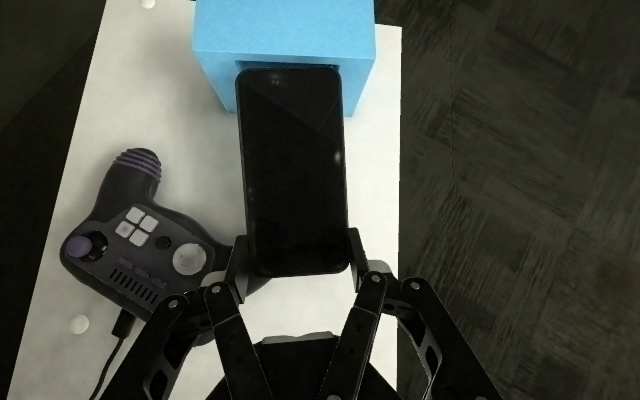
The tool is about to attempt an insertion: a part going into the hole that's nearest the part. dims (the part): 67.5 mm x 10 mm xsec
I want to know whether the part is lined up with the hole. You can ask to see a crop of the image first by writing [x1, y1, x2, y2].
[140, 10, 500, 370]
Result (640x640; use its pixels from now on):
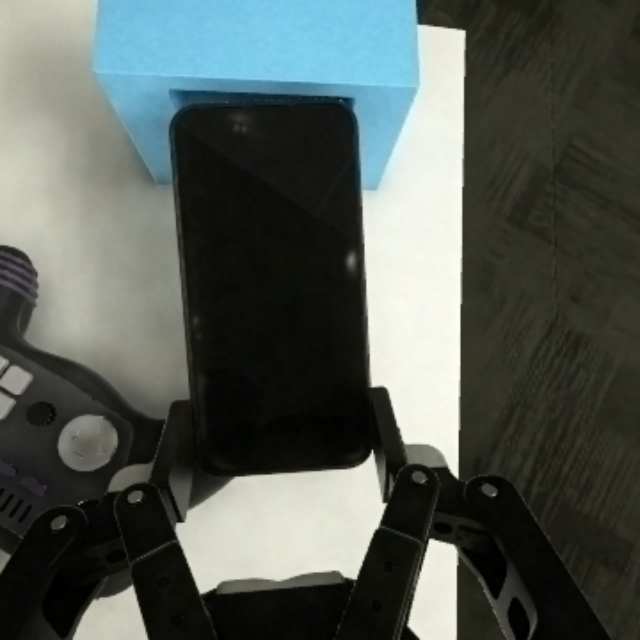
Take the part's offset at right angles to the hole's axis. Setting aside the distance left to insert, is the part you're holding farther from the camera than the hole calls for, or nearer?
Nearer
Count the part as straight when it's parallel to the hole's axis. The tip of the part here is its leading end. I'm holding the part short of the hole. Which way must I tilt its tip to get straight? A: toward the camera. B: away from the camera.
B
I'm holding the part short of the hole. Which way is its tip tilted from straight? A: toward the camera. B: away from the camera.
A
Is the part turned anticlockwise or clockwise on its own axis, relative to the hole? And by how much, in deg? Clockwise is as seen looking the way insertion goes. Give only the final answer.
2° anticlockwise
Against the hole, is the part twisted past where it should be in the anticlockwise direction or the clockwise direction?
anticlockwise
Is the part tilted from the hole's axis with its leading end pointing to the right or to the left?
Left
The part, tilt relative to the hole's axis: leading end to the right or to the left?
Left
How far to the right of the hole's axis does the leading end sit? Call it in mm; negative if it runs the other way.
-0.2
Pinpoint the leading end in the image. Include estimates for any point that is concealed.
(263, 105)
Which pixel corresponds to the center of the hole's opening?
(264, 105)
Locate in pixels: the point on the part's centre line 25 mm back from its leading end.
(267, 175)
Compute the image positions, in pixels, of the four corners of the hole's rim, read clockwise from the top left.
(167, 89), (356, 97), (351, 120), (176, 113)
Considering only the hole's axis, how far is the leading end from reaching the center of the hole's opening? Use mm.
9.0 mm
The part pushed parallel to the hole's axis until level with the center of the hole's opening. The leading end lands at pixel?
(263, 83)
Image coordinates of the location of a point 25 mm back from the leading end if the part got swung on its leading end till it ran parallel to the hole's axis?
(262, 169)
